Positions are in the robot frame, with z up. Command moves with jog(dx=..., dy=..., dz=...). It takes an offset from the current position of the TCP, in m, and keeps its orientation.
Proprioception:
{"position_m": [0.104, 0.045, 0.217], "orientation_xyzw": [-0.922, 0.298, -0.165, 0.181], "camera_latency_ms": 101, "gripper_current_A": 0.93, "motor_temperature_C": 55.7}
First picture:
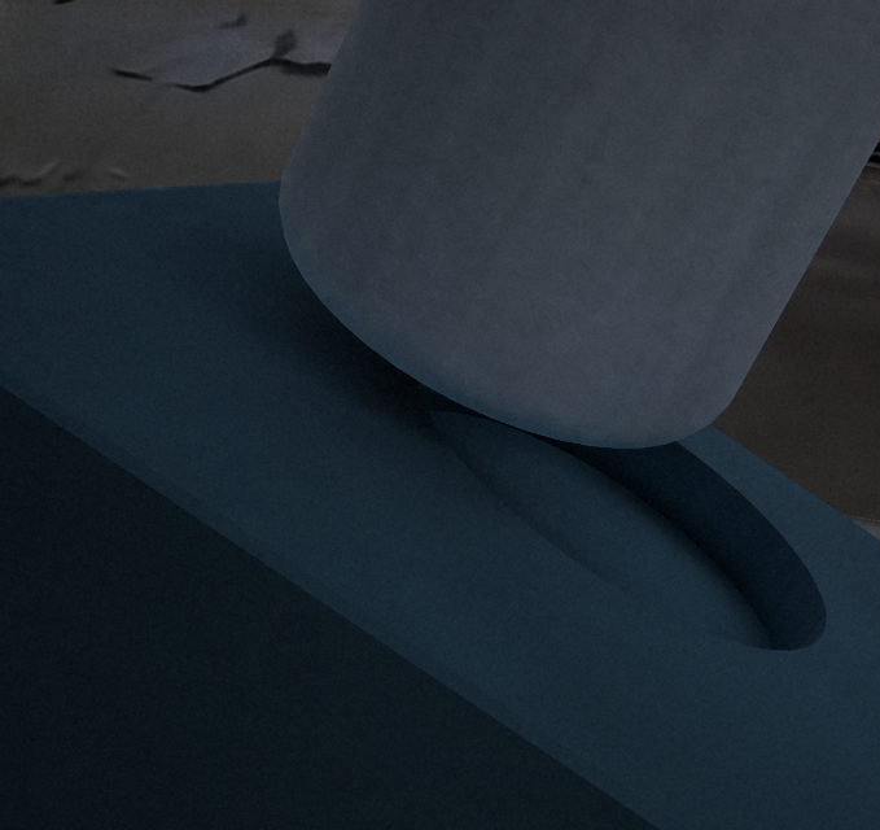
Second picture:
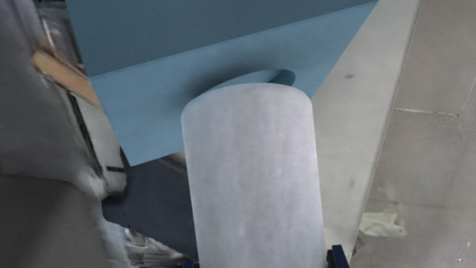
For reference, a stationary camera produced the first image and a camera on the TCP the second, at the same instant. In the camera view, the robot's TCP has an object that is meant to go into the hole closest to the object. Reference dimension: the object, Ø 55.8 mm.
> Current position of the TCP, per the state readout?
[0.104, 0.045, 0.217]
